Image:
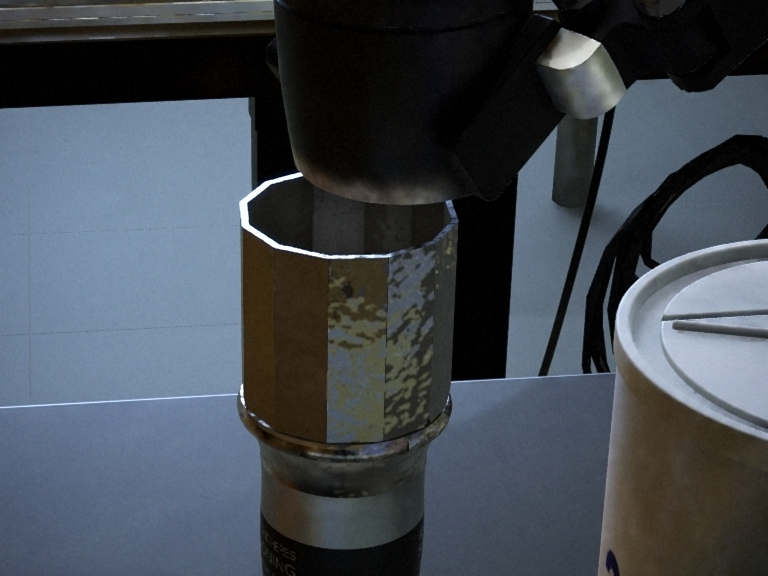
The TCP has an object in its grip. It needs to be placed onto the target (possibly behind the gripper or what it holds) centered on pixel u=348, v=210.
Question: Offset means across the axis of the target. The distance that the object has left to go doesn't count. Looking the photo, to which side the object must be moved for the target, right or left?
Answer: Left

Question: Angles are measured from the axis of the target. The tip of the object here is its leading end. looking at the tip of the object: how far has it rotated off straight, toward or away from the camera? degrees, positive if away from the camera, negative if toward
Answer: +2°

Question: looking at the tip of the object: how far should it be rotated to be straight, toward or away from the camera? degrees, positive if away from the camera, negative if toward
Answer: -2°

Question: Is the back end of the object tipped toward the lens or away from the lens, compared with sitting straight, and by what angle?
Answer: Toward the lens, 2°

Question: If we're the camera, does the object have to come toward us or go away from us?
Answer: toward us

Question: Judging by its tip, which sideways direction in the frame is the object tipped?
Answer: Right

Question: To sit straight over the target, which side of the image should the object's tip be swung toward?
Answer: Left

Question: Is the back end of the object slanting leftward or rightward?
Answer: It slants leftward.
